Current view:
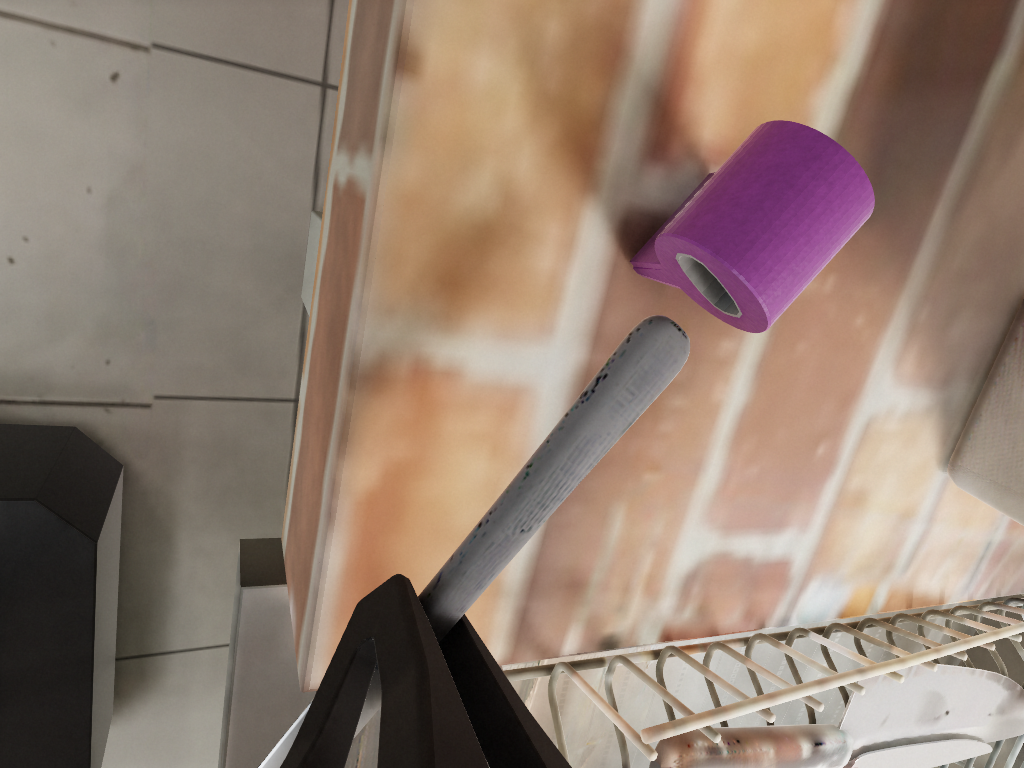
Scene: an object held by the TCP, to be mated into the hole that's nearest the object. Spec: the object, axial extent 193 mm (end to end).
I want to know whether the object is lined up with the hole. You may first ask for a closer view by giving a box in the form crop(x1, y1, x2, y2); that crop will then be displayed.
crop(500, 200, 840, 540)
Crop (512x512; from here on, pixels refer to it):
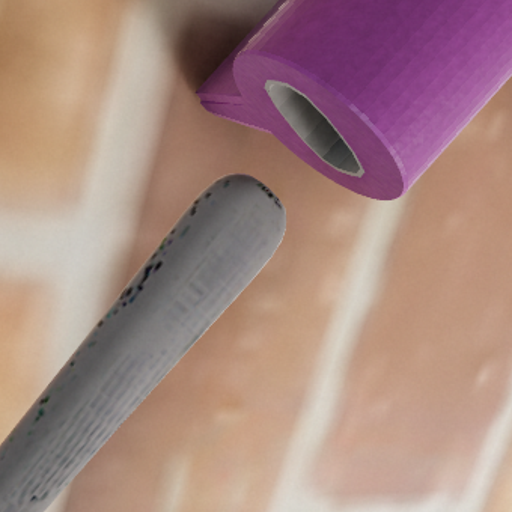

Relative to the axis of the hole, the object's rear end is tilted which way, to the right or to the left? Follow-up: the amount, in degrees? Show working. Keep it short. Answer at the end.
Leading end at (266, 190)
50 mm back along its center line: (48, 446)
If it were straight, that would be at (39, 440)
The difference has a component of 11.2 px to the right
At about 6.79 px/mm, that's 11.2 / 6.79 = 1.6 mm
Its rear end leans asin(1.6 / 50) = 2° that way, so its leading end points to the left
Answer: right, 2°

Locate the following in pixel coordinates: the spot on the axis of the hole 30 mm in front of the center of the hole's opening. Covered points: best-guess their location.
(178, 279)

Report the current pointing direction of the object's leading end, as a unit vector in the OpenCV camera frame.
[0.64, -0.77, -0.03]

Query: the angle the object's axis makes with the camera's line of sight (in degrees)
78°

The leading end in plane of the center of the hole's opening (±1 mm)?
no

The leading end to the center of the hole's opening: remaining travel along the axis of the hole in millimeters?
11.4 mm

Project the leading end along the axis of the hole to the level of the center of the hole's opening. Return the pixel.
(318, 132)
